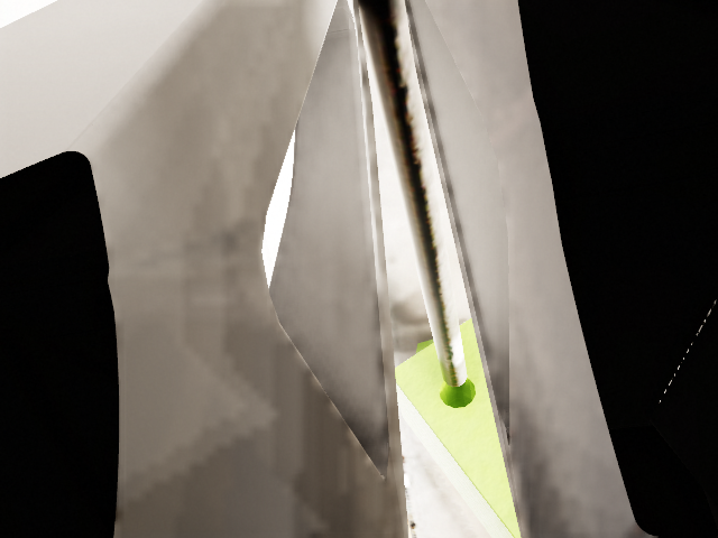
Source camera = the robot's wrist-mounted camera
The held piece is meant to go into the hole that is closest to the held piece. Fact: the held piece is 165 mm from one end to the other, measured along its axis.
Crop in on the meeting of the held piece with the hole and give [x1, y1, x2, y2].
[400, 320, 540, 460]
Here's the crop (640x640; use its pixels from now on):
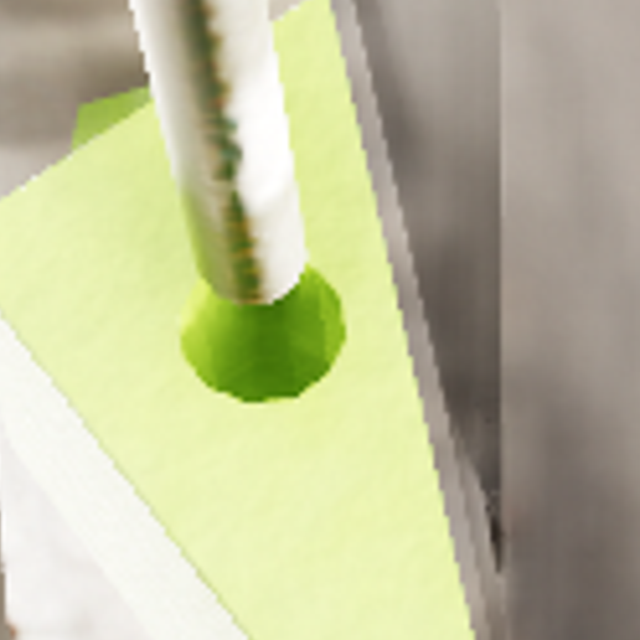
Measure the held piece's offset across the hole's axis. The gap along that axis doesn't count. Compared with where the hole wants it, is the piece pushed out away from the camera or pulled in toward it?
Pushed out
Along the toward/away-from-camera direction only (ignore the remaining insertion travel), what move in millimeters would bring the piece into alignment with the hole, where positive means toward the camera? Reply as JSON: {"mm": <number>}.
{"mm": 3.4}
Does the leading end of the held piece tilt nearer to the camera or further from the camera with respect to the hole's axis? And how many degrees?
Further, 6 deg
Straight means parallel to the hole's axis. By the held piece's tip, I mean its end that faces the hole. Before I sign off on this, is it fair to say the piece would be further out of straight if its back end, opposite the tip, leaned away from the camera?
No
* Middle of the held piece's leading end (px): [250, 253]
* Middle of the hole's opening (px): [261, 327]
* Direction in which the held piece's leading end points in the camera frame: [0.20, 0.52, 0.83]
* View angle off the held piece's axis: 22 deg
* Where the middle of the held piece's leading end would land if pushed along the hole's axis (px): [254, 278]
